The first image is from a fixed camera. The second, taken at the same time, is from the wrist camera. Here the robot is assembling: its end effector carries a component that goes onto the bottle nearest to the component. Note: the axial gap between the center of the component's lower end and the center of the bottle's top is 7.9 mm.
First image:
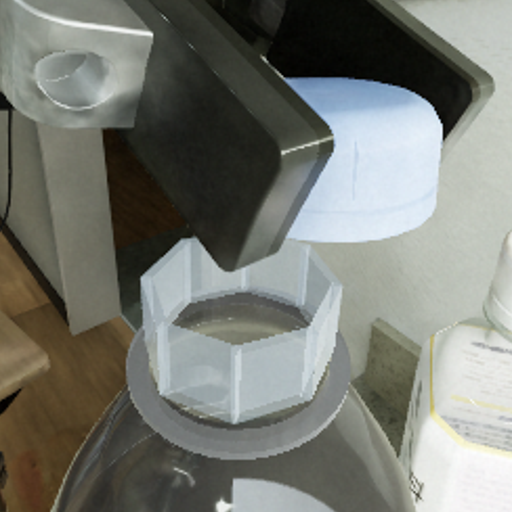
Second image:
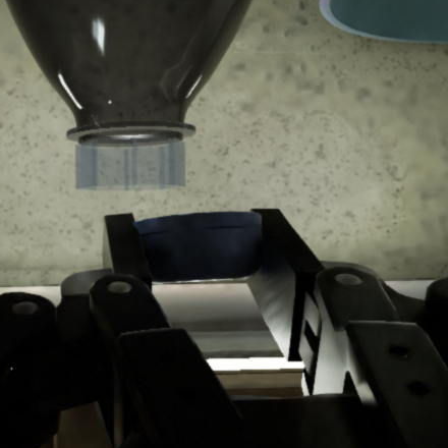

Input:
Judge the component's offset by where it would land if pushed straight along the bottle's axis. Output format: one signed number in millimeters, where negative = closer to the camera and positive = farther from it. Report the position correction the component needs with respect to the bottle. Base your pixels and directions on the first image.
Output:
-11

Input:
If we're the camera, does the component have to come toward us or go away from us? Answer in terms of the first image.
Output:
toward us

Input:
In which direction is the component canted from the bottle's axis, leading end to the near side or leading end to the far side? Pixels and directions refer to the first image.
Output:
near side

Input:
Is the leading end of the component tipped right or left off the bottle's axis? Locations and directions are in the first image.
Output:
right

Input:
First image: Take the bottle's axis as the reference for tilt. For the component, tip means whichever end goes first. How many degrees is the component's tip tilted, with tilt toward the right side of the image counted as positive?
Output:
2°

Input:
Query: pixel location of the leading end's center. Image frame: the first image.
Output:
(323, 194)

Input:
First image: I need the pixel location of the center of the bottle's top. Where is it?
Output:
(243, 280)

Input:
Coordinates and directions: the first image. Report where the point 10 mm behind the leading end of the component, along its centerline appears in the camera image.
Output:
(325, 128)

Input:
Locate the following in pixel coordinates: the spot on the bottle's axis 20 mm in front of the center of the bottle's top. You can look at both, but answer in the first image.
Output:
(246, 144)

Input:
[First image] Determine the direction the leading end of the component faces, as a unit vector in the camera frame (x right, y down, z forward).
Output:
[-0.02, 0.94, 0.33]

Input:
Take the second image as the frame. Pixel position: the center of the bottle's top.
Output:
(130, 188)

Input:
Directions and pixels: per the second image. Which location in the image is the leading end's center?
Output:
(193, 219)

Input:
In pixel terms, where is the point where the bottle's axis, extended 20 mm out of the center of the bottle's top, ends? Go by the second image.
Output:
(131, 268)

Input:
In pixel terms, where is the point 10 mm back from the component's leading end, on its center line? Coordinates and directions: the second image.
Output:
(196, 260)

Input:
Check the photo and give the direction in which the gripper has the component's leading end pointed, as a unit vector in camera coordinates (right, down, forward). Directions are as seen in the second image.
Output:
[-0.06, -0.99, 0.11]

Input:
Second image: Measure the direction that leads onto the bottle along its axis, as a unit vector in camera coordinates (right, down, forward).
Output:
[-0.01, -1.00, 0.00]

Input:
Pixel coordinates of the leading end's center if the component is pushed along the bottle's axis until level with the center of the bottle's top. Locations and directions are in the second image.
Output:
(193, 187)

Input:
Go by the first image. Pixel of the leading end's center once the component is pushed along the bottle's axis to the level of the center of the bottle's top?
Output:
(319, 239)

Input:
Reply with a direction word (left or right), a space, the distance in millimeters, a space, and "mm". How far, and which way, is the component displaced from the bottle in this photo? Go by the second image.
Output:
right 15 mm

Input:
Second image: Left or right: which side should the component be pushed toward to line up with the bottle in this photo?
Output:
left
